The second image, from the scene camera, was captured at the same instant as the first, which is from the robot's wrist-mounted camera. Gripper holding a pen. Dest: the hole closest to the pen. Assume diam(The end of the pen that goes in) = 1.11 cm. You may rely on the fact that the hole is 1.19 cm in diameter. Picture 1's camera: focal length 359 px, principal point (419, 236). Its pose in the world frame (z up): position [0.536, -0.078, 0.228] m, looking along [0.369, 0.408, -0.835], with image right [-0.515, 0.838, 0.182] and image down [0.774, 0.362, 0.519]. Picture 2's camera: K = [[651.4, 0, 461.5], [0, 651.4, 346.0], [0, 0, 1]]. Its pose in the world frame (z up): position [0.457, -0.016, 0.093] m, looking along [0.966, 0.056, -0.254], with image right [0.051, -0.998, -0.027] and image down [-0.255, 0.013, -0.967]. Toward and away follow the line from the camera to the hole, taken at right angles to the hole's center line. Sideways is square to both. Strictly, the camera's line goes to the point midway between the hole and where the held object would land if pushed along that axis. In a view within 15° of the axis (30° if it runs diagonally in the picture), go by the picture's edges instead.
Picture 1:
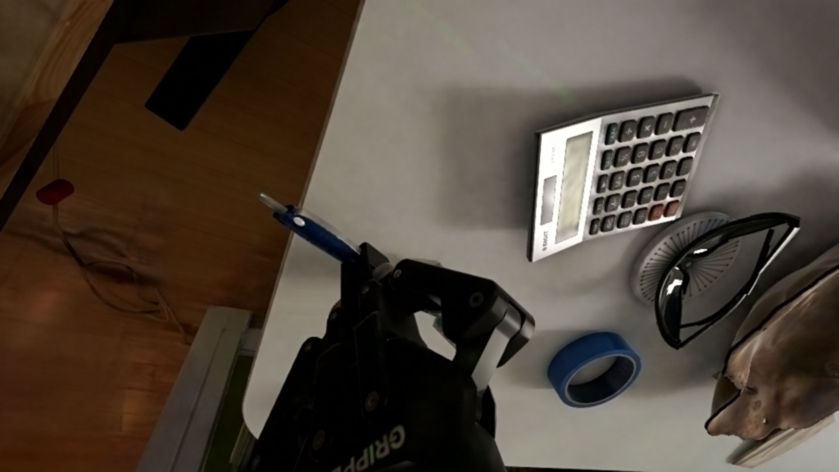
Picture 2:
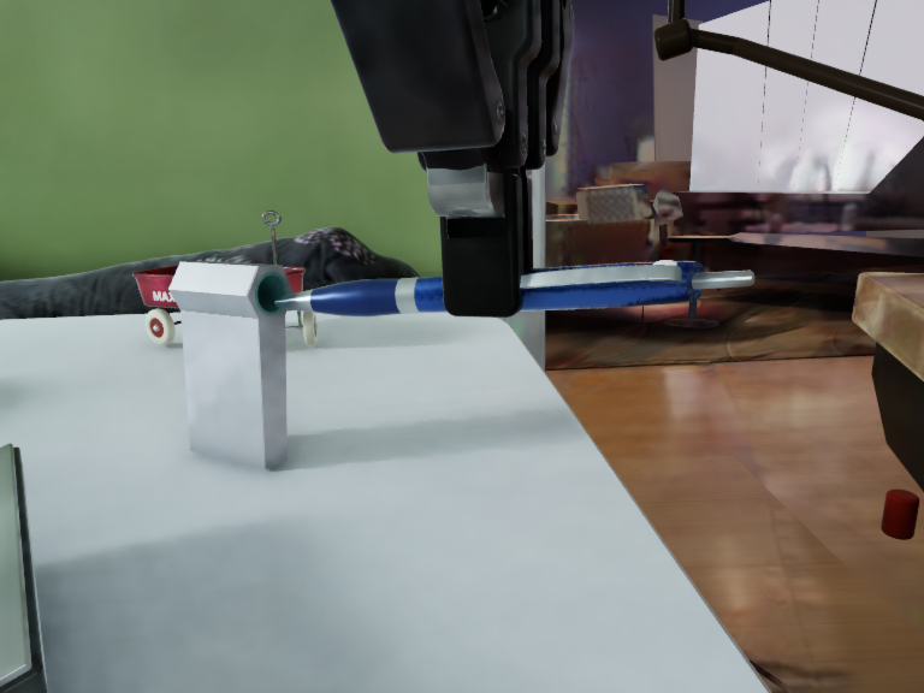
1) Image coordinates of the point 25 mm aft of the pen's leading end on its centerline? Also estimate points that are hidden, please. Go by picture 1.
(418, 301)
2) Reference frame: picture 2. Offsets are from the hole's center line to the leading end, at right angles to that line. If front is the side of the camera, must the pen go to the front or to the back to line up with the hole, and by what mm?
To the front, 2.3 mm.
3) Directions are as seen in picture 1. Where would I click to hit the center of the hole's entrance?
(445, 319)
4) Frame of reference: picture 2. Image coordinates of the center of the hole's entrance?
(271, 293)
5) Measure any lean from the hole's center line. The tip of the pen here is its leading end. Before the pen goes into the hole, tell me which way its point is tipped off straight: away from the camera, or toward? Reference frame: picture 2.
Toward
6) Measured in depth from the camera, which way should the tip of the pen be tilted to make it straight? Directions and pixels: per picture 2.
Away from the camera
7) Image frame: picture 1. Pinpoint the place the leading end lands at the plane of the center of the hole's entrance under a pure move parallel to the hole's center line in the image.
(442, 317)
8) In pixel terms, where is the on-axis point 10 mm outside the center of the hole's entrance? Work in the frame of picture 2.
(295, 295)
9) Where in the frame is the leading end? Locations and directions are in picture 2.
(277, 302)
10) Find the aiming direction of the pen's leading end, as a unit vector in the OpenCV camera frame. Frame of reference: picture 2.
[-0.94, 0.02, 0.35]
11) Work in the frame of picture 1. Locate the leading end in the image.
(441, 316)
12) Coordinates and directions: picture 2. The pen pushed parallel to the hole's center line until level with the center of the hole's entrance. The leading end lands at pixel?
(276, 302)
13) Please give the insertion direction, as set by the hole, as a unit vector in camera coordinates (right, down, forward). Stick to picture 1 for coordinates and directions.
[0.54, 0.66, 0.53]
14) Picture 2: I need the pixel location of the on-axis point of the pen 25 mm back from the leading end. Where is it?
(344, 299)
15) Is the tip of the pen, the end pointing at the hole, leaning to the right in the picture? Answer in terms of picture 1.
Yes
